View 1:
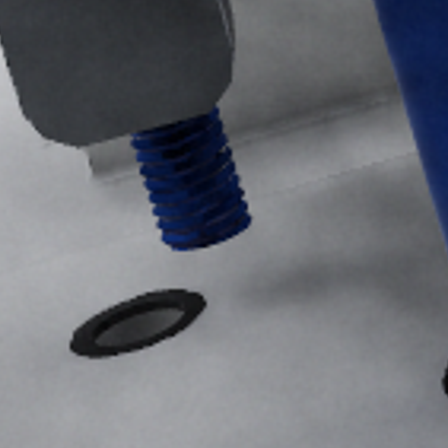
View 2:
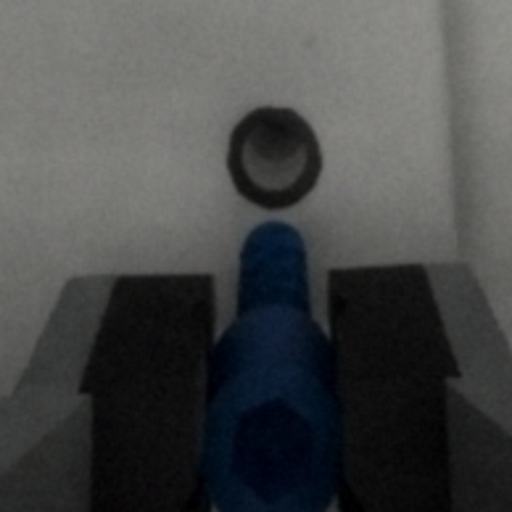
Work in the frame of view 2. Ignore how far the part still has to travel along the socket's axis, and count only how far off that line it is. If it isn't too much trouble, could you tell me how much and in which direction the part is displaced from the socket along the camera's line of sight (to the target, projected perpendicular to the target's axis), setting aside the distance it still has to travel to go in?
8.5 mm away from the camera

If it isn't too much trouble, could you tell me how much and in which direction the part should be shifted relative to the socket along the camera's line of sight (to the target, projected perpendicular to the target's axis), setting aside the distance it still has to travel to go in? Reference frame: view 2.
8.5 mm toward the camera
